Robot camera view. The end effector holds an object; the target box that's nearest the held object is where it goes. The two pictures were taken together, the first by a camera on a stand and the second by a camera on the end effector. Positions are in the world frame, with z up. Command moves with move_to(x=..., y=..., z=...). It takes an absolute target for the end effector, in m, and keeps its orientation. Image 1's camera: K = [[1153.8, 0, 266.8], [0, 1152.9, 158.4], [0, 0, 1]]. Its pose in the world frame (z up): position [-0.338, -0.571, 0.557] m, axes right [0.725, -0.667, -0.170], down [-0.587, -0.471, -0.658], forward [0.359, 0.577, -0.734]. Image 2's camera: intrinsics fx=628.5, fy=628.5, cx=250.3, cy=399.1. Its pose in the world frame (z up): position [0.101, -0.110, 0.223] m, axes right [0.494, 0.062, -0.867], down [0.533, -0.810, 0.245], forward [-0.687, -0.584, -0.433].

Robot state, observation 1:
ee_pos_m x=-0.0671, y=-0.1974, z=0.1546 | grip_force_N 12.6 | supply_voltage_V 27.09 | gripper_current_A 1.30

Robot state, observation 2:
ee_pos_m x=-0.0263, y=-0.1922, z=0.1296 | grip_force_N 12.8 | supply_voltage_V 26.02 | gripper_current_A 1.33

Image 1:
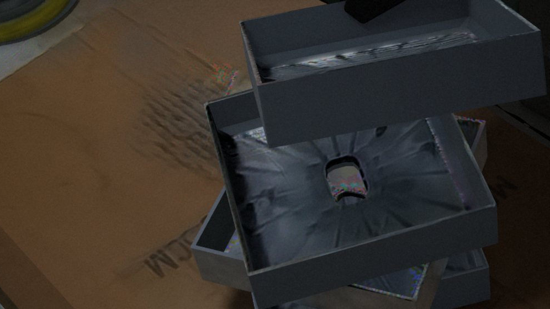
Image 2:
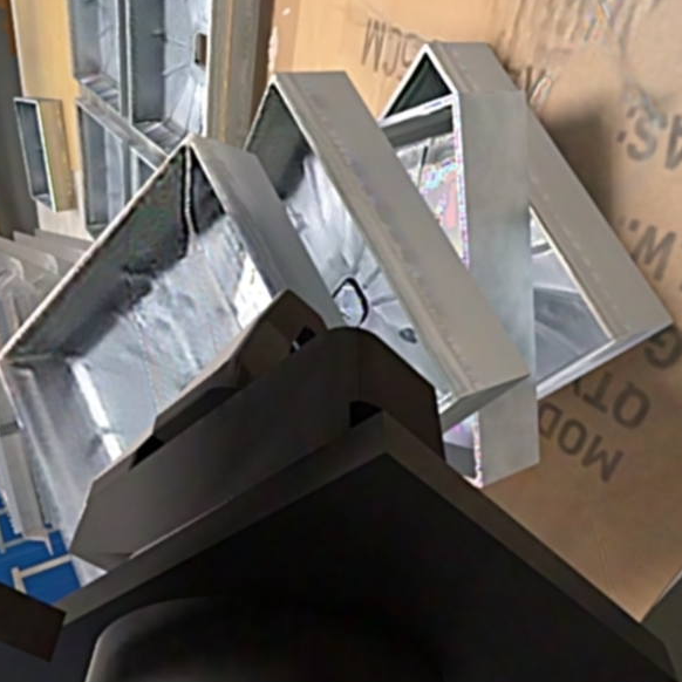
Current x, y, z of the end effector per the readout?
x=-0.0263, y=-0.1922, z=0.1296
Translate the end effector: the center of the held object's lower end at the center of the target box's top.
move_to(x=-0.0484, y=-0.1752, z=0.0854)
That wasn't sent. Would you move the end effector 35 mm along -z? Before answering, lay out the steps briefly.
Now at x=-0.0263, y=-0.1922, z=0.1296
Move by x=0.0000, y=0.0000, z=-0.0350
x: -0.0263 + 0.0000 = -0.0263
y: -0.1922 + 0.0000 = -0.1922
z: 0.1296 - 0.0350 = 0.0946
=> move_to(x=-0.0263, y=-0.1922, z=0.0946)
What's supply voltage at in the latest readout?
26.02 V
